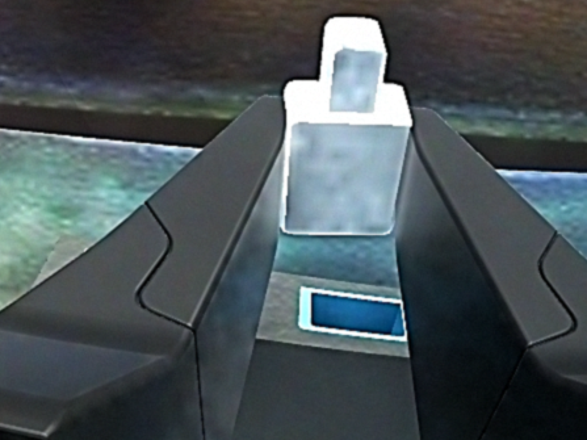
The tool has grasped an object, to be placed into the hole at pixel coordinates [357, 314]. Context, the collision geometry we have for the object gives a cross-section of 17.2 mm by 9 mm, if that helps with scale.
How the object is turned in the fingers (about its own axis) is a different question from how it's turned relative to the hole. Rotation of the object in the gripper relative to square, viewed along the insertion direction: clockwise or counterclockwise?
Counterclockwise
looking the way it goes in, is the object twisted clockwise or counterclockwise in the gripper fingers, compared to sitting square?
counterclockwise
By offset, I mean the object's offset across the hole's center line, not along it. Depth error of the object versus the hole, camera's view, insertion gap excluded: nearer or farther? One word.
nearer
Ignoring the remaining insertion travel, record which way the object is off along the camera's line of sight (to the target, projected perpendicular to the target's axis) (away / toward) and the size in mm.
Toward, 13 mm
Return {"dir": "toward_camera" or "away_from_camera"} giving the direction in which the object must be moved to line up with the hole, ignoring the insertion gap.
{"dir": "away_from_camera"}
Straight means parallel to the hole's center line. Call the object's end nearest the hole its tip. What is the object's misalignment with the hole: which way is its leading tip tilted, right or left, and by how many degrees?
Right, 3 degrees
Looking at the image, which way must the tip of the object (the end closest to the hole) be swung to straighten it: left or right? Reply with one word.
left
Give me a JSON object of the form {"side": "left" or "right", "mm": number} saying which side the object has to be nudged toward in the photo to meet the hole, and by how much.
{"side": "right", "mm": 8}
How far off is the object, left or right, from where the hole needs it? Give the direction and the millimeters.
8 mm left
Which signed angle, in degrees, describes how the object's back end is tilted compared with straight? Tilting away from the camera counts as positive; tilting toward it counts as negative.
-11°
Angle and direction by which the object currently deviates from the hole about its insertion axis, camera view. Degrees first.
5° counterclockwise
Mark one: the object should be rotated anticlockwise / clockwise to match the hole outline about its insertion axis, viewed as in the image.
clockwise
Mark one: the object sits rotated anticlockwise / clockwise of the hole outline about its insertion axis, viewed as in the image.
anticlockwise
